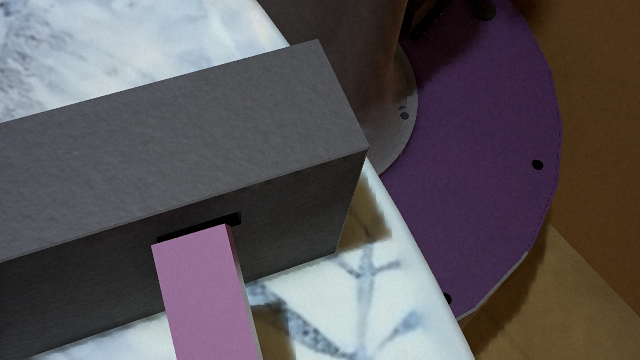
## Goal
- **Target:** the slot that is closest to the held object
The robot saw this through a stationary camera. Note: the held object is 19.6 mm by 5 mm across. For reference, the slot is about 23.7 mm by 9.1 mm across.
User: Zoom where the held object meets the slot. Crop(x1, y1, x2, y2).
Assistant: crop(10, 100, 270, 360)
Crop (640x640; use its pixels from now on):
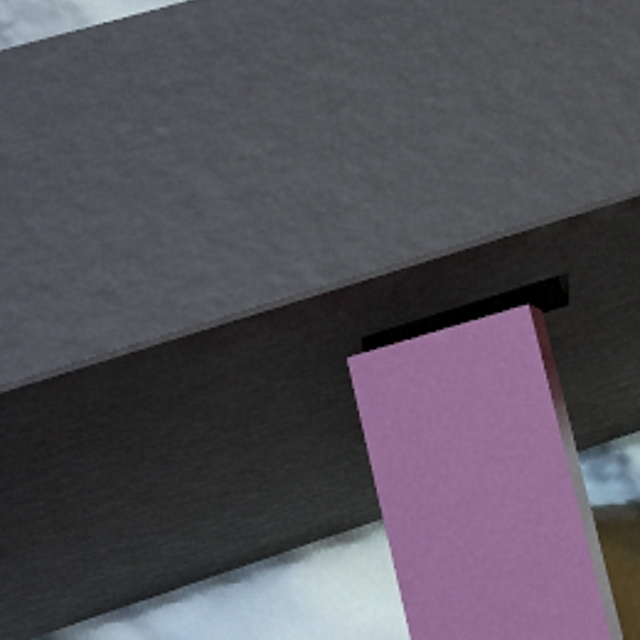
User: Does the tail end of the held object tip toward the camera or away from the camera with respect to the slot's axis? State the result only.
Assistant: away
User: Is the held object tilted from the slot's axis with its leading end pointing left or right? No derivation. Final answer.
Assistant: right
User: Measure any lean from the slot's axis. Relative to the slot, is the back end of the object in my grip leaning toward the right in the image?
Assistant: No
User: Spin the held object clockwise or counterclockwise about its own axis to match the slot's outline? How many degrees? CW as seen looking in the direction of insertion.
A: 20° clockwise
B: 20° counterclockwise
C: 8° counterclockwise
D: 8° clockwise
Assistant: A
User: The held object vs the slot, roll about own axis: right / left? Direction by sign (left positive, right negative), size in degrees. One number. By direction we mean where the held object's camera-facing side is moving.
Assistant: +20
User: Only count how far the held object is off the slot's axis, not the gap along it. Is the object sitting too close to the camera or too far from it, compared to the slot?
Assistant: Too close
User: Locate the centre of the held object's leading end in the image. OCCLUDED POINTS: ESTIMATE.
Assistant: [445, 333]
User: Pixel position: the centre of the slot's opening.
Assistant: [468, 320]
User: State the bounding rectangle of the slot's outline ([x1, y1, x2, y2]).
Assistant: [360, 271, 570, 370]
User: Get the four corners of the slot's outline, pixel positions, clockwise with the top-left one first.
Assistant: [360, 337], [570, 271], [568, 305], [366, 370]
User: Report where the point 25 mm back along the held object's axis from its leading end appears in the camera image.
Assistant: [501, 573]
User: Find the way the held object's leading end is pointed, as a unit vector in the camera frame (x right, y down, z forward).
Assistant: [-0.26, -0.94, 0.20]
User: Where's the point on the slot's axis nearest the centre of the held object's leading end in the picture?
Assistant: [487, 373]
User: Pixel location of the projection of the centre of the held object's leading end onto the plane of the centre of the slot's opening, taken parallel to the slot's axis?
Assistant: [425, 278]
